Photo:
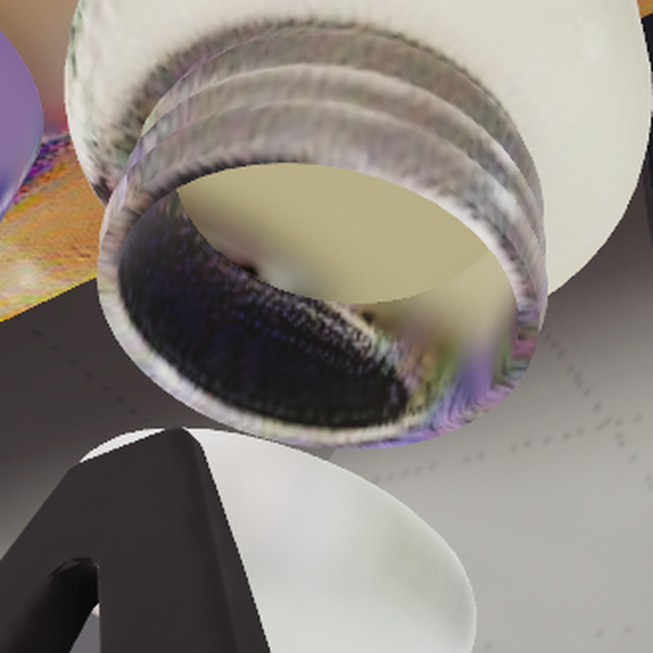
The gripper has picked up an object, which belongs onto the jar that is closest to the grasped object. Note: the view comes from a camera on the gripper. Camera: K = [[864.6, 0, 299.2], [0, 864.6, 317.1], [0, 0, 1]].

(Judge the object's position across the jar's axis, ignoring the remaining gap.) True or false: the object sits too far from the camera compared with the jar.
True
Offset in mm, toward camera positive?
-26.0 mm
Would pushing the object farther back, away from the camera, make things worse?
Yes
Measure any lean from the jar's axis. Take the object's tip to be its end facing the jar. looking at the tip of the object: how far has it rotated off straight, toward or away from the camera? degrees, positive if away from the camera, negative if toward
-5.7°
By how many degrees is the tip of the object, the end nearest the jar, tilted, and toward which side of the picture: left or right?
8.3° to the right
